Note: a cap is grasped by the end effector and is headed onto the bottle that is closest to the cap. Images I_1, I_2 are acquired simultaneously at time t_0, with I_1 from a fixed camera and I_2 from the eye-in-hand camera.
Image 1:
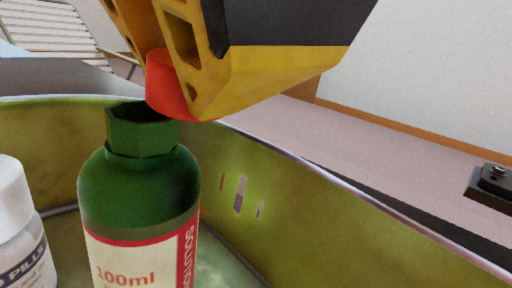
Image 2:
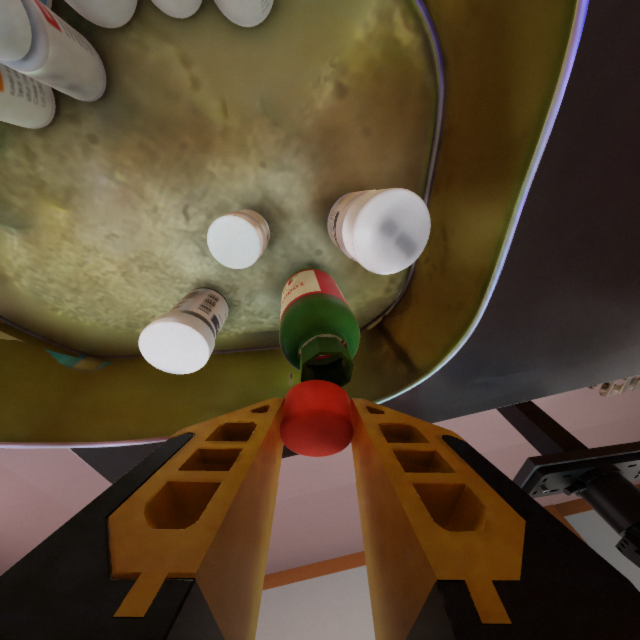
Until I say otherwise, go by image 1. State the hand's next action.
Swing the cap's tail end 4° left and 6° farther from the camera, pivoting on its leading end. Move the cap 14.0 mm left and 2.1 mm closer to the camera. Then slide it straight on.
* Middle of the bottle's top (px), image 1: (143, 110)
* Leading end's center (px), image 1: (188, 103)
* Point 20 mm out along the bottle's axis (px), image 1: (140, 44)
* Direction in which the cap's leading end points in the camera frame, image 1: [-0.25, 0.83, 0.49]
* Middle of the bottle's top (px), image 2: (326, 373)
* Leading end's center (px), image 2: (316, 403)
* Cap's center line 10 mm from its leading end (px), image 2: (316, 424)
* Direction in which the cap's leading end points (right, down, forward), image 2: [0.00, -0.48, 0.88]
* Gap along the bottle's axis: 2.6 mm
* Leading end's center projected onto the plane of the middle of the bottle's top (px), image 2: (316, 398)
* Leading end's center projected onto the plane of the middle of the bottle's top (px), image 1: (188, 110)

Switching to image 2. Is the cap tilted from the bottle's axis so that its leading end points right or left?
Right
